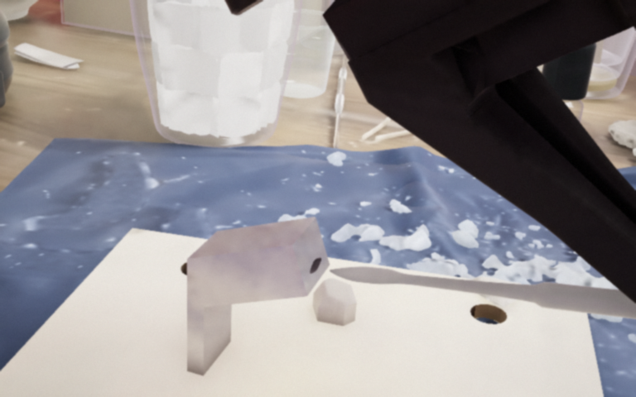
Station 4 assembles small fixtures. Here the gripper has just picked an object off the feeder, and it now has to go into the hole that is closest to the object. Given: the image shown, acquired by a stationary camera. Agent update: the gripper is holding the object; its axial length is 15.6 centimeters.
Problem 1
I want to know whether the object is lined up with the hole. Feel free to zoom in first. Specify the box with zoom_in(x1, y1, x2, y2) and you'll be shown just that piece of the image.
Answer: zoom_in(280, 180, 430, 330)
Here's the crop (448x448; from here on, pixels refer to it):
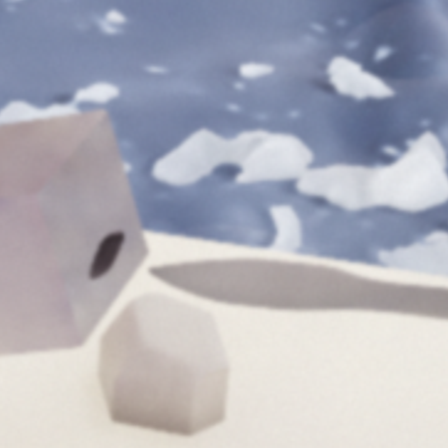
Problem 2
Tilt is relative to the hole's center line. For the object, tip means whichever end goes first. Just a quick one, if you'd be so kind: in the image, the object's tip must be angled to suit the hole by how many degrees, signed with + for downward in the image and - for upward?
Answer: +12°
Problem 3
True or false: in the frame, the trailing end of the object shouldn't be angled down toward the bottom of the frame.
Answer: True
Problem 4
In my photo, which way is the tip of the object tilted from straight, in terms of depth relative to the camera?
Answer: Away from the camera
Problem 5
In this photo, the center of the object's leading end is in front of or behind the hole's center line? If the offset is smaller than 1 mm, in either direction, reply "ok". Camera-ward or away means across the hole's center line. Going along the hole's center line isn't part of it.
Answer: ok
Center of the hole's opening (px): (106, 253)
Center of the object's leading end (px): (148, 269)
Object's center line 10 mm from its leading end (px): (262, 283)
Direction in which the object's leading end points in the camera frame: [-0.87, -0.06, 0.49]
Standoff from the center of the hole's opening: 3 mm
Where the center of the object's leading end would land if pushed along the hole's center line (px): (112, 274)
